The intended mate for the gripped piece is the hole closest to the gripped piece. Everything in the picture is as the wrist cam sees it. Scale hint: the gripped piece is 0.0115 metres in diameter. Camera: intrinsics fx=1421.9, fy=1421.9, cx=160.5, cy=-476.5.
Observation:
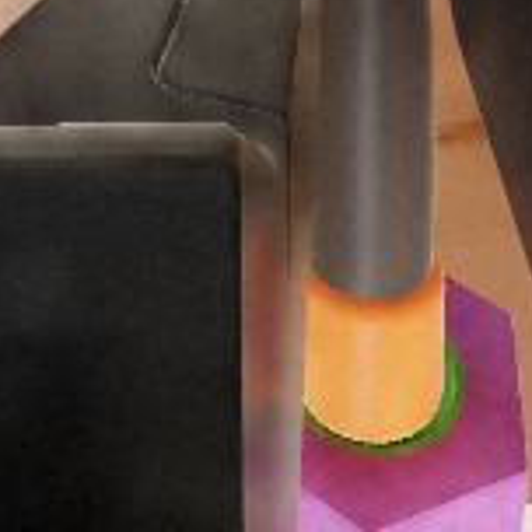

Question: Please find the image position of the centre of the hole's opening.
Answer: (368, 365)
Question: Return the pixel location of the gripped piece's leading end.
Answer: (368, 391)
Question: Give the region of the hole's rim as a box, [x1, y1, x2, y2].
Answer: [282, 292, 456, 447]
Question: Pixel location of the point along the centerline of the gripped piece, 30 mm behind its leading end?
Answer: (370, 50)
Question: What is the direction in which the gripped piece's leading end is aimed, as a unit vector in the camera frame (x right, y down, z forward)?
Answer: [0.03, 0.98, 0.20]
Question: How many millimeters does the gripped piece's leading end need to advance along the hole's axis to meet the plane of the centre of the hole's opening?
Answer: 2 mm
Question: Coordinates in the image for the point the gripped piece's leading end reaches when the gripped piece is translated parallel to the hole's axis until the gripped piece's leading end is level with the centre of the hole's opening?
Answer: (366, 411)
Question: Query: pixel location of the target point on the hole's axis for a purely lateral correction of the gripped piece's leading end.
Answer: (370, 346)
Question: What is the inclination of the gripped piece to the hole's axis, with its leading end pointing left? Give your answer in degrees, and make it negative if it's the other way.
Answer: -5
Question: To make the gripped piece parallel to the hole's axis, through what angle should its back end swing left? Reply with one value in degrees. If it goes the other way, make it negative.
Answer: -5
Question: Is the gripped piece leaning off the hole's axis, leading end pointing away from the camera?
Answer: no
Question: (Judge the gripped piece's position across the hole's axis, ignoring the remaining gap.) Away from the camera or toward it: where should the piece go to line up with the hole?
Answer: Away from it
